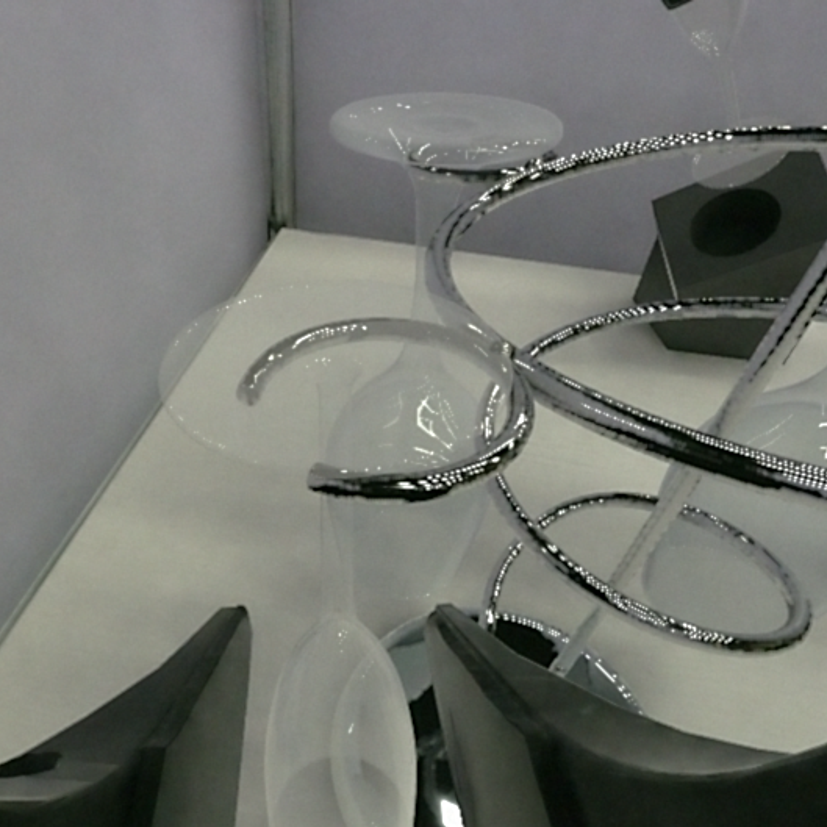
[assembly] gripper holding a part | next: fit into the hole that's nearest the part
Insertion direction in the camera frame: [0.53, 0.30, 0.79]
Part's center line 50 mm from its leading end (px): (728, 91)
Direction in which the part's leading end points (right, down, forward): [0.60, 0.38, 0.71]
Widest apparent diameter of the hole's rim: 96 px
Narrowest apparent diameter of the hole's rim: 63 px
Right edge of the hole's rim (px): (781, 211)
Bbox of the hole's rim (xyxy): [689, 188, 781, 256]
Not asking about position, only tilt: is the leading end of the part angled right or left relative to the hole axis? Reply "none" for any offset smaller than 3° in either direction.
Right
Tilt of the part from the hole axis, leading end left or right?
Right
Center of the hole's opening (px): (733, 222)
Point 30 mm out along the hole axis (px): (732, 194)
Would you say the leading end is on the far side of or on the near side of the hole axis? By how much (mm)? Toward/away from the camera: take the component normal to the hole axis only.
Far side, 11 mm
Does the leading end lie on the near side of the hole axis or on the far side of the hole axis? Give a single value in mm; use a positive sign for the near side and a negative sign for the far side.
-11
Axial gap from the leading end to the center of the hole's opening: 55 mm
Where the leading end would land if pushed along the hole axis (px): (741, 207)
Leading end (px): (739, 153)
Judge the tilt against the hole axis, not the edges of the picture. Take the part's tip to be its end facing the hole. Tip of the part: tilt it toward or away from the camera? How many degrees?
Away, 5°
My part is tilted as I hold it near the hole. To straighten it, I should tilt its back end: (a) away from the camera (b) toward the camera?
b
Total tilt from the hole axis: 7°
